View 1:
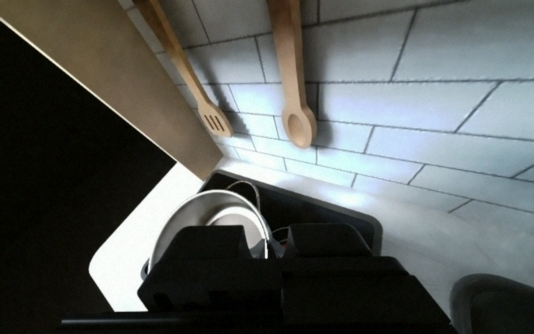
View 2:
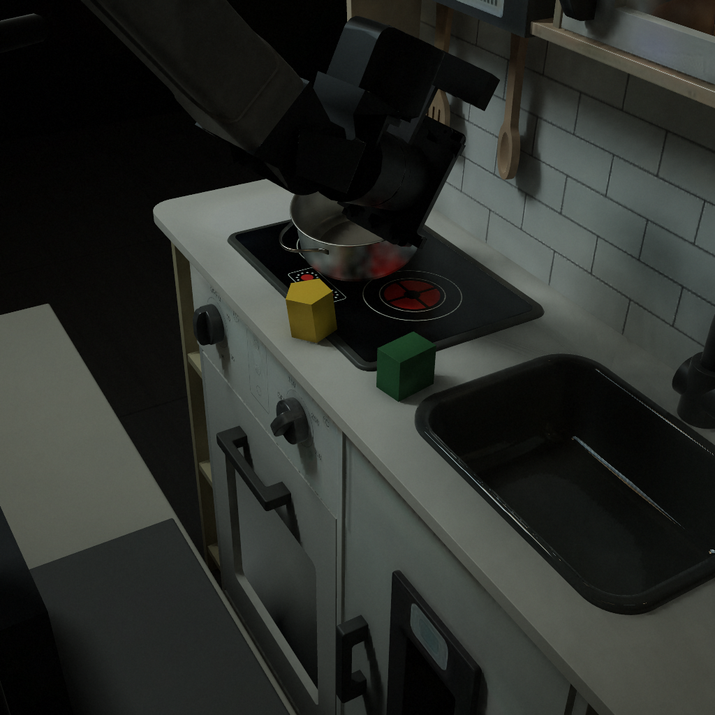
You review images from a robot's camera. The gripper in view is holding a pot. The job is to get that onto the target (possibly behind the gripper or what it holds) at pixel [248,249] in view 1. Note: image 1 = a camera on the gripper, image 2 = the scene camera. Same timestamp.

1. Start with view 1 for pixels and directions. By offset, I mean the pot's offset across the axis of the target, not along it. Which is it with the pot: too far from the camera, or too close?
Too far from the camera, 13.5 mm.

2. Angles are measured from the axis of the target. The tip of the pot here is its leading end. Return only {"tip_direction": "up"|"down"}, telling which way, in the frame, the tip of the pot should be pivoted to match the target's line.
{"tip_direction": "down"}

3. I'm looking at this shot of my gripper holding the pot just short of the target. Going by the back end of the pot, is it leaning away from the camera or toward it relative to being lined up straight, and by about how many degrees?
Toward the camera, 7°

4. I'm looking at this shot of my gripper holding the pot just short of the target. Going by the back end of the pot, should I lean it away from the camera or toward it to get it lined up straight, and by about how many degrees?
Away from the camera, 7°

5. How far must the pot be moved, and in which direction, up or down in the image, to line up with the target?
8.2 mm up

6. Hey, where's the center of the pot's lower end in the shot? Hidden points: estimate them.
x=230, y=249

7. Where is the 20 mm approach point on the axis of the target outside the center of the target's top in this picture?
x=242, y=246

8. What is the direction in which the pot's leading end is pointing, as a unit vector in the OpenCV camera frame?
[0.21, 0.39, 0.90]

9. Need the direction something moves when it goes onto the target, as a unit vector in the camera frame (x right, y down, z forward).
[0.25, 0.58, 0.77]

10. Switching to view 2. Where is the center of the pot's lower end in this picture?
x=360, y=246

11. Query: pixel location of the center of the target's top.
x=375, y=269

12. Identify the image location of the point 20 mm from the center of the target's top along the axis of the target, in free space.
x=376, y=250

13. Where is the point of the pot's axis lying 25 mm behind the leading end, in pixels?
x=358, y=225

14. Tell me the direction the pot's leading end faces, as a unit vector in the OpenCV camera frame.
[0.09, 0.69, 0.72]

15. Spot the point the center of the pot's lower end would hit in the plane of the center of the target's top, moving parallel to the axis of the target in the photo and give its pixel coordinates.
x=360, y=266

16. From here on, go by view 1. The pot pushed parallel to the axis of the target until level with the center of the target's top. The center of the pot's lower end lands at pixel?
x=236, y=252
